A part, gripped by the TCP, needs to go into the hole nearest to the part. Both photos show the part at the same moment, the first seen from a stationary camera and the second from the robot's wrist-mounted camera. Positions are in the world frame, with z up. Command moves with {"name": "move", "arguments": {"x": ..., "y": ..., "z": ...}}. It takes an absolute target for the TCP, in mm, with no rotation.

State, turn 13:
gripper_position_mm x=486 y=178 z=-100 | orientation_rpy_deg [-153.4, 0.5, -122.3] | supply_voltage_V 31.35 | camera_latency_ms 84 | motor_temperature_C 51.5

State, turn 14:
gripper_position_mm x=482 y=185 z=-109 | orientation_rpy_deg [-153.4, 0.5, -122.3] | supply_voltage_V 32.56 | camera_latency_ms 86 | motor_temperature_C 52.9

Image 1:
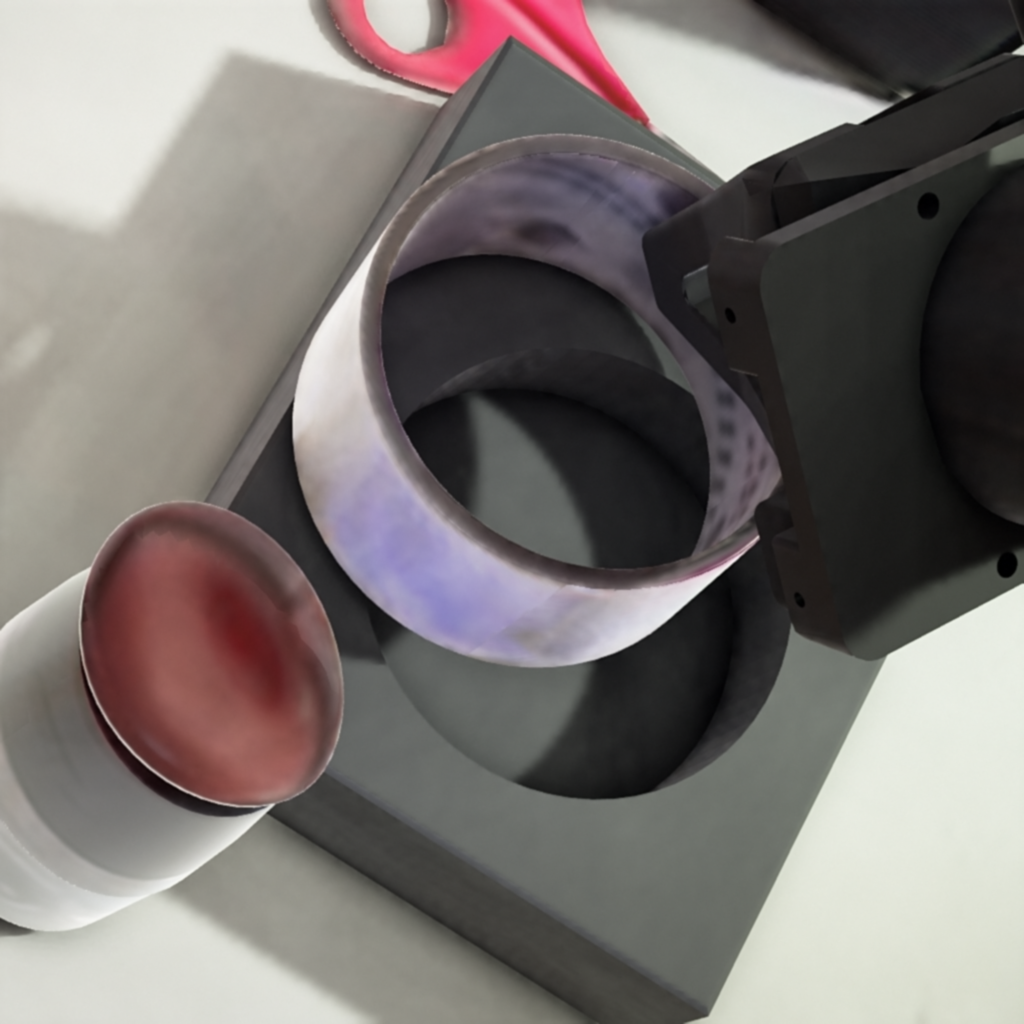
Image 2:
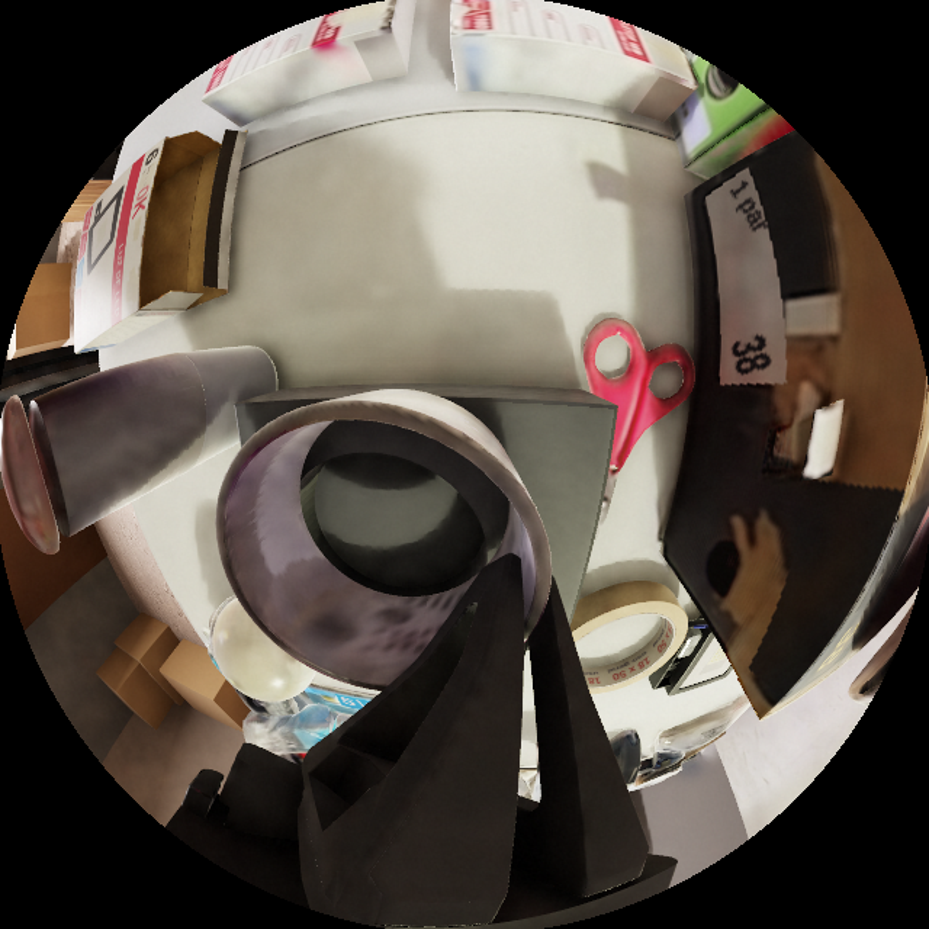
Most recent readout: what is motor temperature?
52.9 C
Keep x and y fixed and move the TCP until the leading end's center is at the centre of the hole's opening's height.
{"name": "move", "arguments": {"x": 482, "y": 185, "z": -113}}
